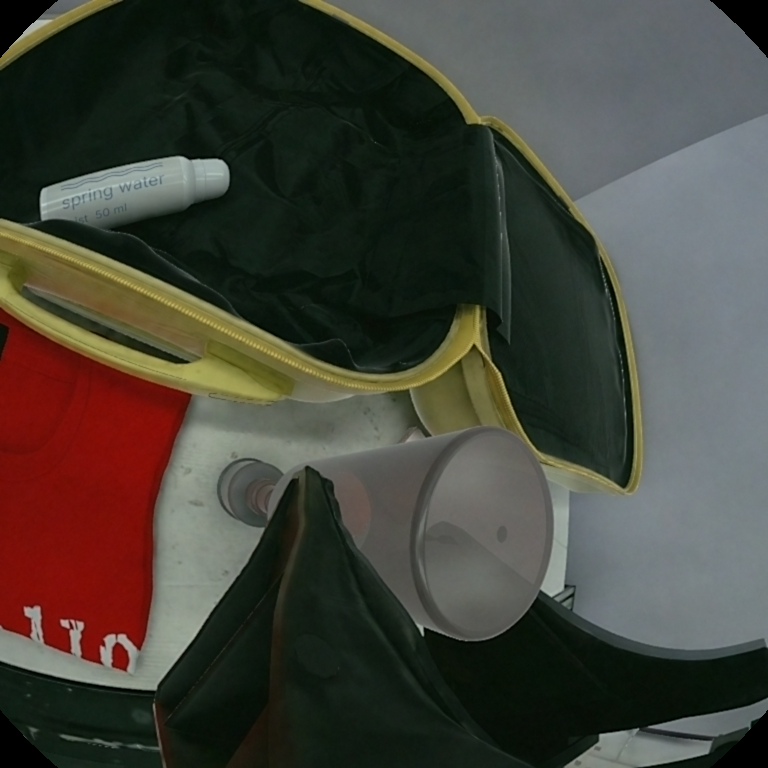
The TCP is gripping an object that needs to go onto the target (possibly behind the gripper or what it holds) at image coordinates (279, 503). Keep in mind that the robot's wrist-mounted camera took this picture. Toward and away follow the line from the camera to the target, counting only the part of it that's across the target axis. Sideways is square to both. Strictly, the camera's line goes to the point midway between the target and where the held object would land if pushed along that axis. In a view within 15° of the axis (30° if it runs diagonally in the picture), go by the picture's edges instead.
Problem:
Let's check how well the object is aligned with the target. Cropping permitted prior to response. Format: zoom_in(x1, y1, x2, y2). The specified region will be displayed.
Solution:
zoom_in(240, 420, 430, 610)
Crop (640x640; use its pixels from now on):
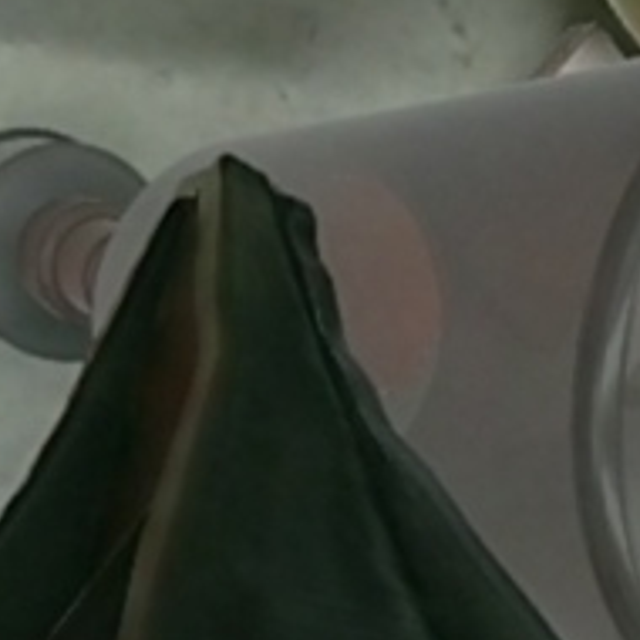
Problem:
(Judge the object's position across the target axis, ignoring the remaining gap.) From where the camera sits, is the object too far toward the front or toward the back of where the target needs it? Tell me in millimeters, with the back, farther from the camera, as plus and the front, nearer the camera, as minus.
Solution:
+10 mm
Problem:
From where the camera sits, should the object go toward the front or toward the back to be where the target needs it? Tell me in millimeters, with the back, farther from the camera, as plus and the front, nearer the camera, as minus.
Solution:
-10 mm
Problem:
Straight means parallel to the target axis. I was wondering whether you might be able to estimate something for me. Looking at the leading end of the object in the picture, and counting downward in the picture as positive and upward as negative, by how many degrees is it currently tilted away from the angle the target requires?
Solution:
+4°
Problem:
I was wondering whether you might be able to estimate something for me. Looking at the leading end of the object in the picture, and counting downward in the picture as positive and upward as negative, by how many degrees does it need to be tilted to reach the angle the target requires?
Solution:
-4°
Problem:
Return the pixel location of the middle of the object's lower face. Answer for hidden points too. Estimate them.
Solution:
(277, 321)
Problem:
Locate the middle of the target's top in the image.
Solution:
(134, 280)
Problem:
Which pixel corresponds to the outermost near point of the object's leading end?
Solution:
(103, 256)
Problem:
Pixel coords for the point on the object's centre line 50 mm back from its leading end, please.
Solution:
(496, 354)
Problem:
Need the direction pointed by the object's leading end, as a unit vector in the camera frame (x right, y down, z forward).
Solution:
[-0.56, 0.26, 0.79]
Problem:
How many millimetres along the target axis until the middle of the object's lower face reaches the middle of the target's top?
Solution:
31 mm
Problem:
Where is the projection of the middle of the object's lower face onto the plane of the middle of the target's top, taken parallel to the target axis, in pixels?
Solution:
(196, 293)
